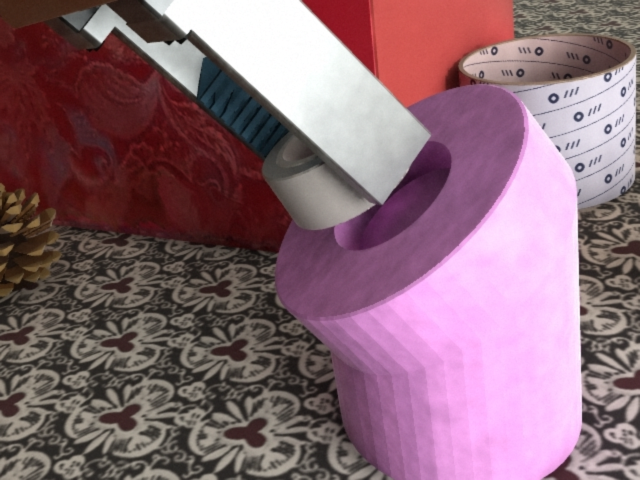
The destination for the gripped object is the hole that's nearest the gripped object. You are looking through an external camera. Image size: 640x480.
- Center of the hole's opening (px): (390, 194)
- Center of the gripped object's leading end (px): (353, 185)
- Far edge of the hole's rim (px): (369, 171)
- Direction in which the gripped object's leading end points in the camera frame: [0.52, 0.75, 0.42]
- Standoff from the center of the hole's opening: 4.2 mm
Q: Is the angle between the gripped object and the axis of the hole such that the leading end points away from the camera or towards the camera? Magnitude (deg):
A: Towards, 3°
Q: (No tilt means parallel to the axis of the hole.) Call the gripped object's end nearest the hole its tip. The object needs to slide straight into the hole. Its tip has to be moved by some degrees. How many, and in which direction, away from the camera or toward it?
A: 3 degrees, away from the camera.
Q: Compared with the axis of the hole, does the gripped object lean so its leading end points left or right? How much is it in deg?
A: Left, 9°
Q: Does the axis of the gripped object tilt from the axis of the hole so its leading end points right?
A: No
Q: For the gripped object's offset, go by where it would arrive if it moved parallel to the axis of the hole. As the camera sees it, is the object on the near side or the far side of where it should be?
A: the far side
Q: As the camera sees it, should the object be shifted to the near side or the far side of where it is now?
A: the near side
